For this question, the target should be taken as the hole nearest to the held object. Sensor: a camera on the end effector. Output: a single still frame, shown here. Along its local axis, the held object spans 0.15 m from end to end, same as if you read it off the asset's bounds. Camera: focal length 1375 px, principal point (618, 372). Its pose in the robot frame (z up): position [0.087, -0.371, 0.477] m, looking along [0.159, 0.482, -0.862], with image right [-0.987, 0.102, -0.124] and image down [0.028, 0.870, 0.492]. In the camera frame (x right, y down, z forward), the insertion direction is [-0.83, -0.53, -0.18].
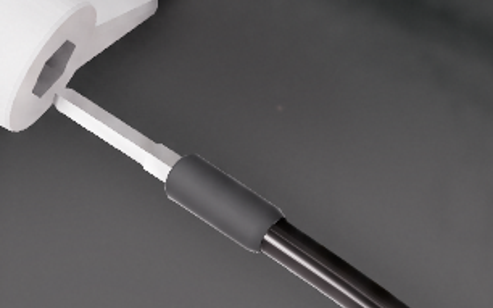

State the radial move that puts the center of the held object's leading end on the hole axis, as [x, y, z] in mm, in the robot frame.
[-1.7, -2.0, -0.9]
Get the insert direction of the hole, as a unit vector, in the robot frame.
[0.78, -0.63, 0.00]
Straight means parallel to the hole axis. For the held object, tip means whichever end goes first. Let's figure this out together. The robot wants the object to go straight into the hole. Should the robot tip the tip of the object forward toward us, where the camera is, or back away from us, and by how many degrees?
Forward toward us, 14 degrees.
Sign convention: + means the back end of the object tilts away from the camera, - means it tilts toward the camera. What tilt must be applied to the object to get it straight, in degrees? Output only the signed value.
+14
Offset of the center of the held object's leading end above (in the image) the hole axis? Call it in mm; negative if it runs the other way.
-2.7
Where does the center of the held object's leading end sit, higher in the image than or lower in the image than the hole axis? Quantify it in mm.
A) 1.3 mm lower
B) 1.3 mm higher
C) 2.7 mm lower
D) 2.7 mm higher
C
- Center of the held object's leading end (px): (59, 95)
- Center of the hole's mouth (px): (53, 68)
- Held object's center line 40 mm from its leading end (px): (295, 255)
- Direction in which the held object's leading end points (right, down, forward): [-0.83, -0.55, 0.06]
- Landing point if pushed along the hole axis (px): (44, 86)
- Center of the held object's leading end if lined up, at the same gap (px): (68, 78)
